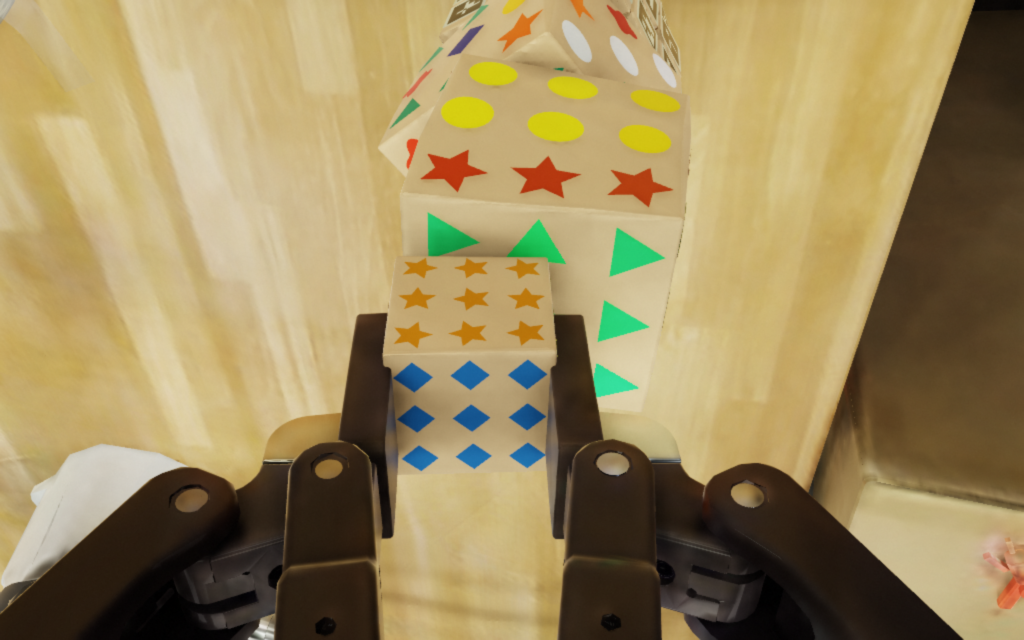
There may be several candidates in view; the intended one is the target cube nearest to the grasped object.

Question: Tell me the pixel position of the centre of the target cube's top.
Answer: [531, 314]
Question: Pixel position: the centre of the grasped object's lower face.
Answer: [472, 315]
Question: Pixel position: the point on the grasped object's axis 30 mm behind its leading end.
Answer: [471, 417]
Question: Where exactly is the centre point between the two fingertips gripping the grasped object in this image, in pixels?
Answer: [472, 353]
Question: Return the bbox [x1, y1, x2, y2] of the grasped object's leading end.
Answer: [394, 254, 548, 371]
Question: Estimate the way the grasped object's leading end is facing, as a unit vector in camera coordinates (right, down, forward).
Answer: [-0.03, -0.61, 0.79]
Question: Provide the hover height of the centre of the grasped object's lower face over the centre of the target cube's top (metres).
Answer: 0.0064 m
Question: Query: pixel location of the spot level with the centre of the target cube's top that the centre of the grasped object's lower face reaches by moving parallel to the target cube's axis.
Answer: [477, 294]
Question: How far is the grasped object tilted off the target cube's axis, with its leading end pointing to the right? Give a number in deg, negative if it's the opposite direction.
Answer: -8.7
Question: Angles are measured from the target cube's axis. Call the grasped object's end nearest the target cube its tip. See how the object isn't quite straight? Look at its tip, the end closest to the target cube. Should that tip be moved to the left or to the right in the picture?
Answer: Right
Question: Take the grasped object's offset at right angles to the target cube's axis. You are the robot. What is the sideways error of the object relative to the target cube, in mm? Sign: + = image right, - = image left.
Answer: -11.9 mm
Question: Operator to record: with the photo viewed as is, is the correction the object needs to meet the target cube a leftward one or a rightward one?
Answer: Rightward
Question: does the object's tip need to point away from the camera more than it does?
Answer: no
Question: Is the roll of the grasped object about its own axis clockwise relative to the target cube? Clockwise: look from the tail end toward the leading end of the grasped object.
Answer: no
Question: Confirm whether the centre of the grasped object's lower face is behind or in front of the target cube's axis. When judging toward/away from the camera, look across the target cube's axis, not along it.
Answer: in front
